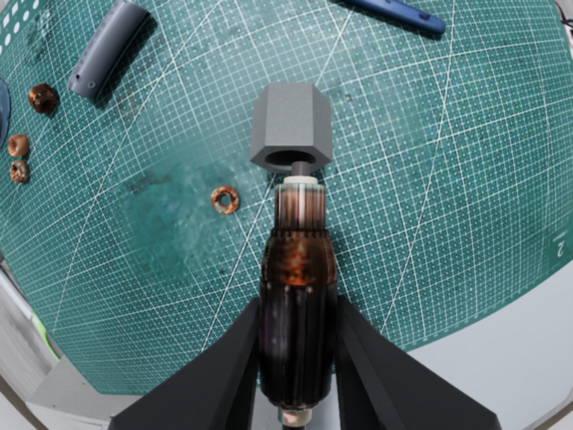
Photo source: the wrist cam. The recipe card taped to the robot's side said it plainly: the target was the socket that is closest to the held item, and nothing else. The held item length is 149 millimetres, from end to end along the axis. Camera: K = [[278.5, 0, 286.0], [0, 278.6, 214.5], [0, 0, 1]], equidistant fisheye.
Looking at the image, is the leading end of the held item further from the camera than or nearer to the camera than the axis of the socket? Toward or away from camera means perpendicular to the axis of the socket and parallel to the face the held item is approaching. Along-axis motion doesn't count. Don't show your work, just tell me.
Nearer
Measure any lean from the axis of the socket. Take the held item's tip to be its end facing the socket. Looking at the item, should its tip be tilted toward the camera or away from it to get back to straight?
away
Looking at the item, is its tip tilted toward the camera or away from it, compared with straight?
toward
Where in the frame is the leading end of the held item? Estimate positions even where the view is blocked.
(300, 162)
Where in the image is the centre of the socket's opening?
(290, 161)
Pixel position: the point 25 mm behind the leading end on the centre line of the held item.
(299, 229)
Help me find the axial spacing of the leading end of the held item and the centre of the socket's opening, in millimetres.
2
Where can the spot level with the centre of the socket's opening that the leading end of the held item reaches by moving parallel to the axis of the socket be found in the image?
(300, 156)
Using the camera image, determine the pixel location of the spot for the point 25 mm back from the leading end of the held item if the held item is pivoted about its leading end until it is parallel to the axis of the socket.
(300, 228)
